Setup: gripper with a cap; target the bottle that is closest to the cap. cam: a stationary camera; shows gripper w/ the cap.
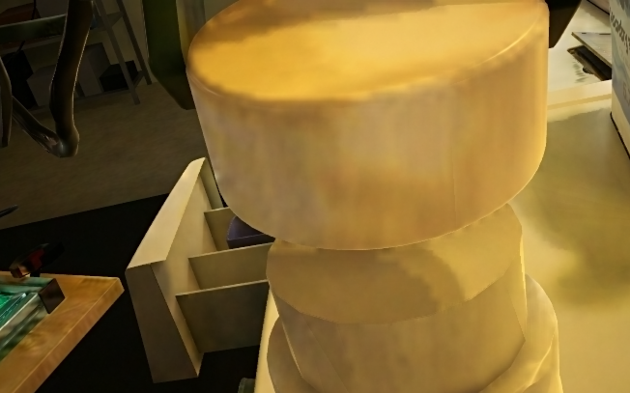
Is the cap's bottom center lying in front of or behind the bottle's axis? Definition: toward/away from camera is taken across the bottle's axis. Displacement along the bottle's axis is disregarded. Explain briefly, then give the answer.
Bottom at (375,149), bottle at (388,238)
Gap along the axis ≈ 23.8 mm
Pushed straight on, it lands at (394,249)
Its miss has a component of 12.0 px toward the viewer
Scale that way ≈ 2.59 px/mm
Offset = 12.0 / 2.59 = 4.6 mm
So: In front

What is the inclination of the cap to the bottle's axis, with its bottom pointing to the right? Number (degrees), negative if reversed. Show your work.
Bottom at (375,149)
20 mm back along its center line: (362,51)
If it were straight, that would be at (357,48)
The difference has a component of 4.9 px to the right
At about 5.76 px/mm, that's 4.9 / 5.76 = 0.9 mm
Its upper end leans asin(0.9 / 20) = 3° that way, so its bottom points to the left
So: -3

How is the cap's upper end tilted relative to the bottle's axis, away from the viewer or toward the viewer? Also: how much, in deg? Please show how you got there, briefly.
If it were straight, the cap would be seen about 65° from end-on
It's seen about 58° from end-on
Its upper end leans 65 - 58 = 7° toward the viewer, so its bottom points away from the viewer
So: 7 deg toward
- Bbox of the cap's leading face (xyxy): [221, 75, 544, 255]
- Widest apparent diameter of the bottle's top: 259 px
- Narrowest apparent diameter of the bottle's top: 142 px
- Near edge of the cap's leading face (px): (394,253)
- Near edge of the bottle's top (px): (404,321)
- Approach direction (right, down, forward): [0.21, 0.83, 0.52]
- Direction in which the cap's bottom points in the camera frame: [0.17, 0.77, 0.62]
